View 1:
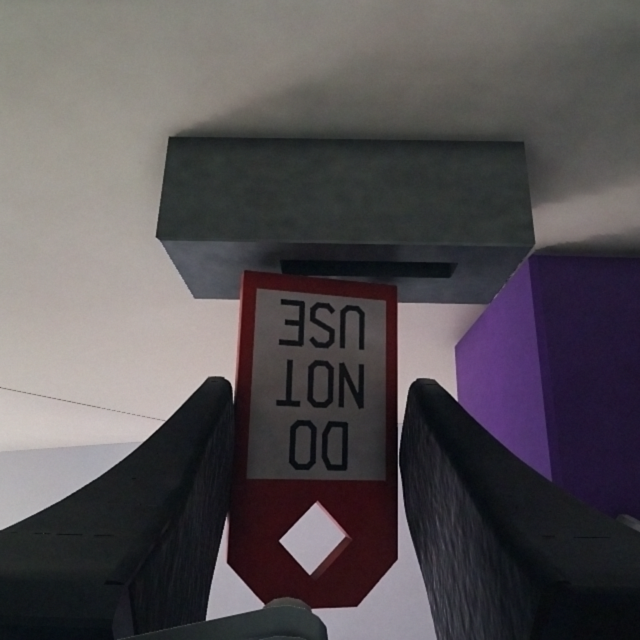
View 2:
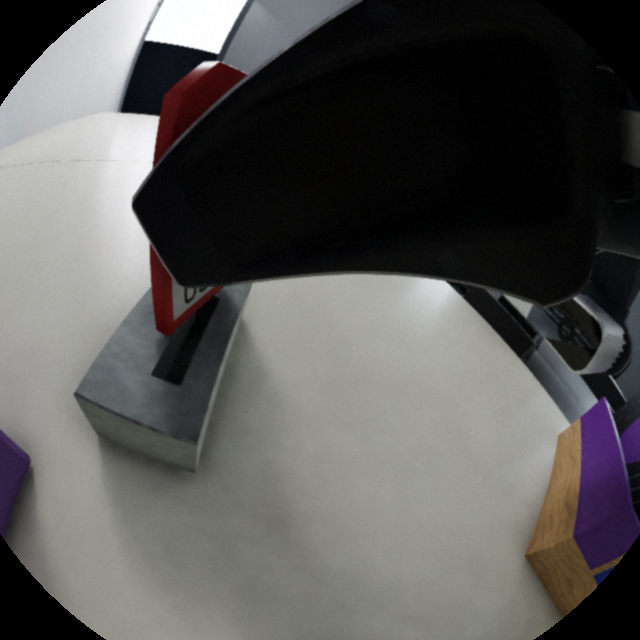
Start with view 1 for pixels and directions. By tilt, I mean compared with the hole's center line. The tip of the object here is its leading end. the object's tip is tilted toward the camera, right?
yes

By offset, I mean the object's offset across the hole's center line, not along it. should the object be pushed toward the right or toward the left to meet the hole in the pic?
toward the right

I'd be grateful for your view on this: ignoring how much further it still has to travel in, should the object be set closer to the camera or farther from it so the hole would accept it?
closer

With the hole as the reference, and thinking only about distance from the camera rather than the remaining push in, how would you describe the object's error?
Further from the camera than the target
